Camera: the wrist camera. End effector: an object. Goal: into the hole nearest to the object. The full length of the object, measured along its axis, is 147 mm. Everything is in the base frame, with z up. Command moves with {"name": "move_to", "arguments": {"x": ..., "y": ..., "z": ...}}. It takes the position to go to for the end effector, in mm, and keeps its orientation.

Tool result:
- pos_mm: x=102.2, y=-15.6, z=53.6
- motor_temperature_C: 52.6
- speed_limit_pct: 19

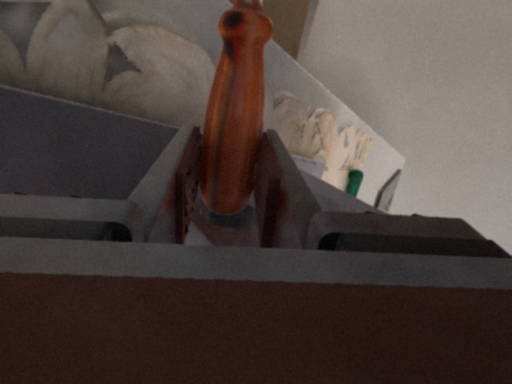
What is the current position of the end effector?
x=102.2, y=-15.6, z=53.6

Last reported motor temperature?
52.6 C
